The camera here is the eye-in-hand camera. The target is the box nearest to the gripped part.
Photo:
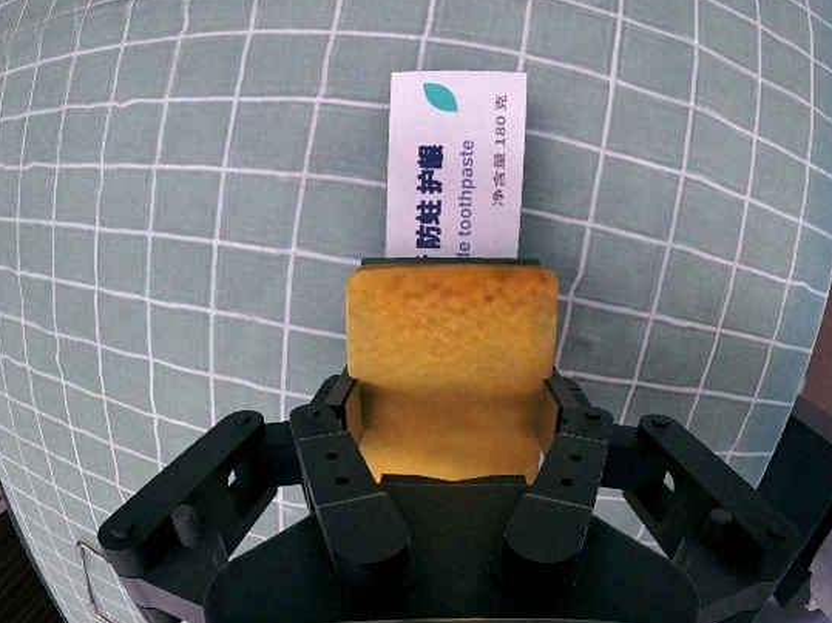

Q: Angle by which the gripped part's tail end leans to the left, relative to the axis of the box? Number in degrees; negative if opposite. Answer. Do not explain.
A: 0
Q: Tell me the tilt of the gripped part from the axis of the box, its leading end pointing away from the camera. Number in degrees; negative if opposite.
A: -3
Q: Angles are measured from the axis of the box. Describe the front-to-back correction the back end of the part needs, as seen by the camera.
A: Leaning toward the camera
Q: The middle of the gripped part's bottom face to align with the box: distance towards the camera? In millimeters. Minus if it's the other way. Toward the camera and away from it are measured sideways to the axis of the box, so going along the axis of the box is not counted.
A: 10
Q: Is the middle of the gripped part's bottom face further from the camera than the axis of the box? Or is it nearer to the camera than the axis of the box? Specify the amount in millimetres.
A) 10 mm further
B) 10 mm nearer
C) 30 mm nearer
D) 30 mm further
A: A
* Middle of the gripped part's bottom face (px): (449, 379)
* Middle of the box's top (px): (448, 351)
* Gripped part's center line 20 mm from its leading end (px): (449, 402)
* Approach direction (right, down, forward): [0.02, -0.26, 0.97]
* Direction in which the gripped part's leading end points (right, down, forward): [0.02, -0.30, 0.95]
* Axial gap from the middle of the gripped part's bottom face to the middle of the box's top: 4 mm
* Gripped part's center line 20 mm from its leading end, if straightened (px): (449, 400)
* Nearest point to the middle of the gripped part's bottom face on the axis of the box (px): (448, 354)
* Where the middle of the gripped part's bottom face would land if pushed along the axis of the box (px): (449, 375)
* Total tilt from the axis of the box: 3°
